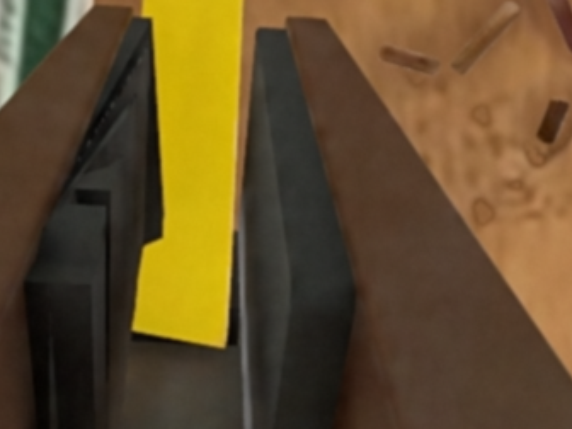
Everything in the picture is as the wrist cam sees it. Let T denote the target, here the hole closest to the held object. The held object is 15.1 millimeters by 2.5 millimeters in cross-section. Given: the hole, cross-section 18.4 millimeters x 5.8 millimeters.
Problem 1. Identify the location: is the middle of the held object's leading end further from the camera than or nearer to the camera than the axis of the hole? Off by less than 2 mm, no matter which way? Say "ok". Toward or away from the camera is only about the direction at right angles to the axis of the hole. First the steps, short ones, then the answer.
Leading end at (169,329), hole at (173,323)
Gap along the axis ≈ 4.3 mm
Pushed straight in, it lands at (170,349)
Its miss has a component of 25.3 px nearer to the camera
Scale that way ≈ 6.65 px/mm
Offset = 25.3 / 6.65 = 3.8 mm
Final answer: nearer

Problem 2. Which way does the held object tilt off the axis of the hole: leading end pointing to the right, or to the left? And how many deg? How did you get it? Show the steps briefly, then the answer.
Leading end at (169,329)
30 mm back along its center line: (185,124)
If it were straight, that would be at (156,153)
The difference has a component of 31.1 px to the right
At about 8.99 px/mm, that's 31.1 / 8.99 = 3.5 mm
Its back end leans asin(3.5 / 30) = 7° that way, so its leading end points to the left
Final answer: left, 7°

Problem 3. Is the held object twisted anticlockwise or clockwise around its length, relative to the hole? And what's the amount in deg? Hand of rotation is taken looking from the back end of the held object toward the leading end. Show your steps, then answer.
Across its leading end, its midline runs from (113,319) to (225,340)
Matched to the hole, that would run from (112,323) to (226,335)
So it's rolled about 6° clockwise
Final answer: clockwise, 6°

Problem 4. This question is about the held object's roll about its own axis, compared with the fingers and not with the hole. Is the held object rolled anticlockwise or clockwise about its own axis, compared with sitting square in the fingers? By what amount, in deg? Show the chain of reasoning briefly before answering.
Across its leading end, its midline runs from (113,319) to (225,340)
Square in the fingers, that would run from (111,324) to (226,334)
So it's rolled about 7° clockwise
Final answer: clockwise, 7°

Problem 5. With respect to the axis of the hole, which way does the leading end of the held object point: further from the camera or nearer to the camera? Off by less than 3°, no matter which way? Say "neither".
nearer

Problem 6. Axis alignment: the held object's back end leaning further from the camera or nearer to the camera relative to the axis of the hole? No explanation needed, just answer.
further
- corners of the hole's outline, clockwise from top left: (112,303), (239,308), (239,346), (105,340)
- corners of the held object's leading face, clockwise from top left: (116,312), (226,332), (224,347), (110,326)
